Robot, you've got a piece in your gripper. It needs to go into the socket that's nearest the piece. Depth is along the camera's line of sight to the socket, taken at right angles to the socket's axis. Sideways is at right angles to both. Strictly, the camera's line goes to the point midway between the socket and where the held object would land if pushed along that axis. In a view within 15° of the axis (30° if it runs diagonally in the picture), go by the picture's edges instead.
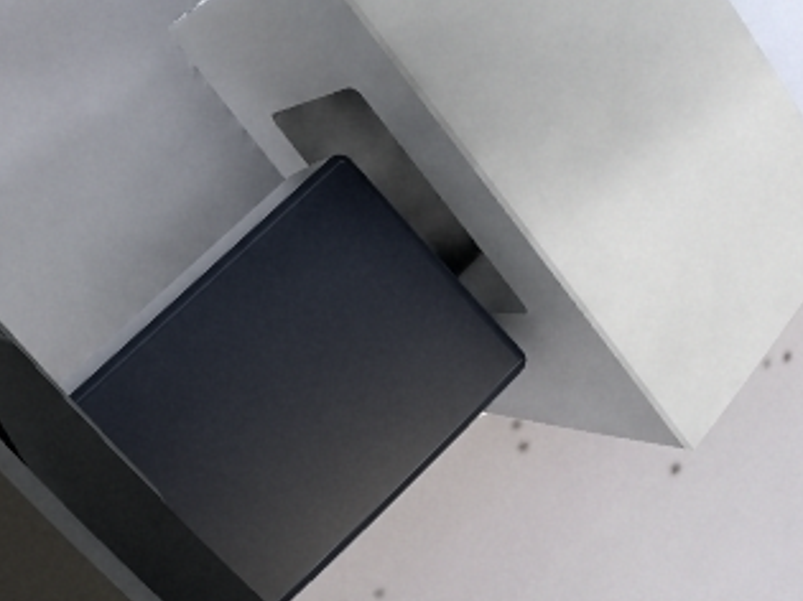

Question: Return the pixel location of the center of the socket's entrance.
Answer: (392, 209)

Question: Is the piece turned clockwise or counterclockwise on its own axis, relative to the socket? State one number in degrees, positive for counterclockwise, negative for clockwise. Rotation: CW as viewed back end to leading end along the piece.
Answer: 8

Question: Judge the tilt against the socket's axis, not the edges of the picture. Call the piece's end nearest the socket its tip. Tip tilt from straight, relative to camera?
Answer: 7° toward the camera.

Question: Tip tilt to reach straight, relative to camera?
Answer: 7° away from the camera.

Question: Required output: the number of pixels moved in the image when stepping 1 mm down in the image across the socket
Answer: 7.9

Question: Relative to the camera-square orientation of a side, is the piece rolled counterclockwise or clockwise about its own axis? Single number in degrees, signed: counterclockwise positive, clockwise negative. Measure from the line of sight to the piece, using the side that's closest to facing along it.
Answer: -11

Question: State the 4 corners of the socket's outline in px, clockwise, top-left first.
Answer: (268, 114), (354, 85), (531, 314), (423, 308)

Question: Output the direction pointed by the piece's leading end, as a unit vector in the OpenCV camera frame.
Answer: [0.71, -0.63, 0.32]

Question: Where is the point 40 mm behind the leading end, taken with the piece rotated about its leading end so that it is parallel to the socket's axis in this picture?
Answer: (179, 482)

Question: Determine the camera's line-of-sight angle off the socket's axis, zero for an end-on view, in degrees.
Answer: 69°

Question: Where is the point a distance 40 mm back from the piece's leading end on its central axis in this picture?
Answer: (175, 479)

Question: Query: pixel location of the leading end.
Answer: (407, 259)

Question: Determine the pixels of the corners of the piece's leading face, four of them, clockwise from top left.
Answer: (296, 169), (344, 145), (536, 361), (459, 350)
